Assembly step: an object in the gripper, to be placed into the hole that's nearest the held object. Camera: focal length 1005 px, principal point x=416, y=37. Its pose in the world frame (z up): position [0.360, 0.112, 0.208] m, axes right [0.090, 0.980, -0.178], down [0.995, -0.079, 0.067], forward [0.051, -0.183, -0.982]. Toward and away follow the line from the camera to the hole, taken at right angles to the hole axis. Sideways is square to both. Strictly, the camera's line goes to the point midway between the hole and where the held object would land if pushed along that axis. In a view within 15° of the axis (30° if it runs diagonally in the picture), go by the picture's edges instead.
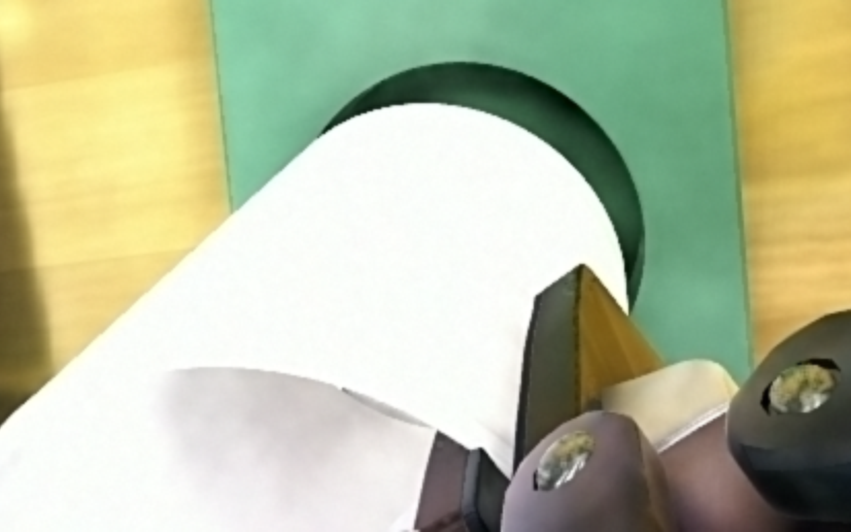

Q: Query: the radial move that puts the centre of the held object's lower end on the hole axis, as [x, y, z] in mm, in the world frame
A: [-2.0, 2.3, 0.0]
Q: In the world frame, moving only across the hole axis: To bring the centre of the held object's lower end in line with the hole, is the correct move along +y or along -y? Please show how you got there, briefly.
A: Move right ≈ 0.9 mm, along [0.52, 0.85, 0.00]
Move farther from the camera ≈ -2.9 mm, along [0.85, -0.52, 0.00]
y: 0.9 × 0.85 + -2.9 × -0.52 = 2.3 mm
Answer: +y
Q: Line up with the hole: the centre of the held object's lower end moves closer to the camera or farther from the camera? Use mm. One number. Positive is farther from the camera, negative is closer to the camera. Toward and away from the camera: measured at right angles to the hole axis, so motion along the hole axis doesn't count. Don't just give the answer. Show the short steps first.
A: Leading end at x=438, y=274, hole at x=462, y=238
Gap along the axis ≈ 15.7 mm
Pushed straight in, it lands at x=451, y=249
Its miss has a component of 14.9 px farther from the camera
Scale that way ≈ 5.08 px/mm
Offset = 14.9 / 5.08 = 2.9 mm
Answer: -2.9
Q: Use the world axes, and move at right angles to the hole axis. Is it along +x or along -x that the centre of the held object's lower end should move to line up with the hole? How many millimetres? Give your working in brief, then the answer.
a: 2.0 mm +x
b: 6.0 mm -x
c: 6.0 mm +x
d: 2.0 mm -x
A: Move right ≈ 0.9 mm, along [0.52, 0.85, 0.00]
Move farther from the camera ≈ -2.9 mm, along [0.85, -0.52, 0.00]
x: 0.9 × 0.52 + -2.9 × 0.85 = -2.0 mm
Answer: d
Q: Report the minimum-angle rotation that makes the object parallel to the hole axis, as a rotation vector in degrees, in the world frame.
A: [-3, -11, 0]
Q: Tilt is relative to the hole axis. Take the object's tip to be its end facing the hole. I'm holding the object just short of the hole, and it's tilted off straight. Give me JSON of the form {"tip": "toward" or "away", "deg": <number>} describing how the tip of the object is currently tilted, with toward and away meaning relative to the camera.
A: {"tip": "toward", "deg": 11}
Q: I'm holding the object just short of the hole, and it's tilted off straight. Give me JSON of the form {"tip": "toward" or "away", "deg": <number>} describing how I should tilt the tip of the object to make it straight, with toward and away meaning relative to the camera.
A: {"tip": "away", "deg": 11}
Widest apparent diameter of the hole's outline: 360 px
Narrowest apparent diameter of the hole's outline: 342 px
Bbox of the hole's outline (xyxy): [291, 62, 644, 411]
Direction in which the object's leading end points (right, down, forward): [0.21, -0.25, 0.95]
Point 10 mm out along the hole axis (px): x=454, y=253
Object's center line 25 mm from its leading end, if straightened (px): x=412, y=323
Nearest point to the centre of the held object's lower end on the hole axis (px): x=450, y=262
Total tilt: 11 degrees
